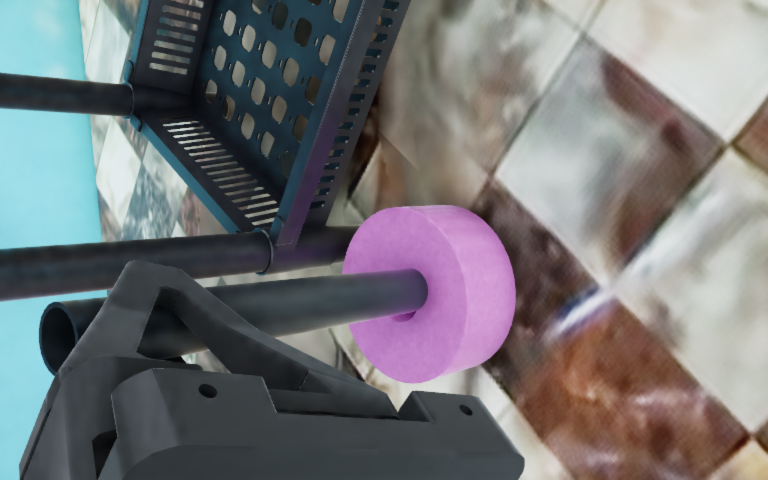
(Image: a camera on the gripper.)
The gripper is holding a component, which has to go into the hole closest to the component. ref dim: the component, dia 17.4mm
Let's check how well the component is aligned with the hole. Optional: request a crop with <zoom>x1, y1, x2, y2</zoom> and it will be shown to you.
<zoom>300, 180, 520, 400</zoom>
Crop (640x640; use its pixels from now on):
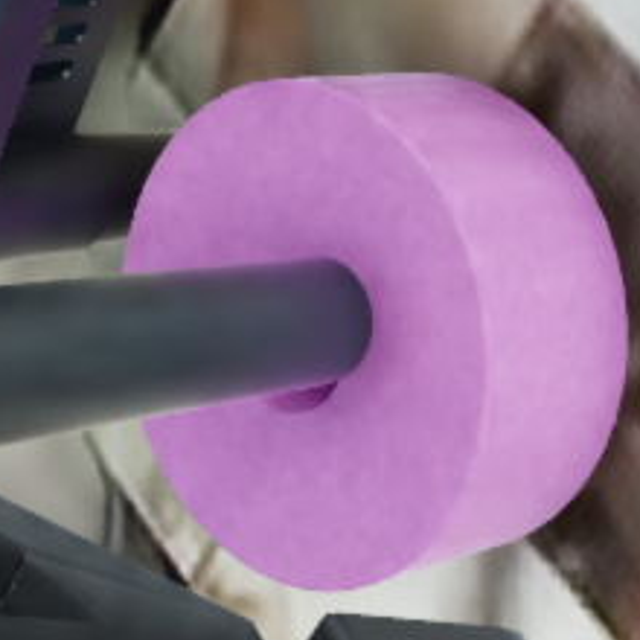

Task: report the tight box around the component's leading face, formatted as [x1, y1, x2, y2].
[265, 254, 372, 383]

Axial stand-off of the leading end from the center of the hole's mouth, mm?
4 mm

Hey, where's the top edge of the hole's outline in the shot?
(274,258)

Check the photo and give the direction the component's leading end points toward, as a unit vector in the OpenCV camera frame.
[0.60, -0.02, 0.80]

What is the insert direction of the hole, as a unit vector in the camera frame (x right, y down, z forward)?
[0.71, -0.06, 0.70]

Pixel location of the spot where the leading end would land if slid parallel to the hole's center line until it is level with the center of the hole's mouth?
(338,316)

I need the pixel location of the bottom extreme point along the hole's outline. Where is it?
(300,414)

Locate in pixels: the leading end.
(318,319)

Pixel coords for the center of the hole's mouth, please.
(287,336)

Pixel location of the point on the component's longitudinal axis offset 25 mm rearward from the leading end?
(205,335)

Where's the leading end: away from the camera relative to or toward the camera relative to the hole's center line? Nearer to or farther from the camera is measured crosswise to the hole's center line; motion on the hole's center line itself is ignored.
toward

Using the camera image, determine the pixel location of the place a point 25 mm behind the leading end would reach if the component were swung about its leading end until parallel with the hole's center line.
(183,342)

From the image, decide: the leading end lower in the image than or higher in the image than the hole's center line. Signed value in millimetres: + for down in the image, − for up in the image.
-2

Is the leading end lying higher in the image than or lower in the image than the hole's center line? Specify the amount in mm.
higher, 2 mm

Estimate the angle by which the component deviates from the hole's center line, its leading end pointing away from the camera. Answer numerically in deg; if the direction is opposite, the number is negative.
+9

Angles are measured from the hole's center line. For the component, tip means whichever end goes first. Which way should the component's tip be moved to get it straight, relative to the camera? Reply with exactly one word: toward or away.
toward

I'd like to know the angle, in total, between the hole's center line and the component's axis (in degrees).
9 degrees
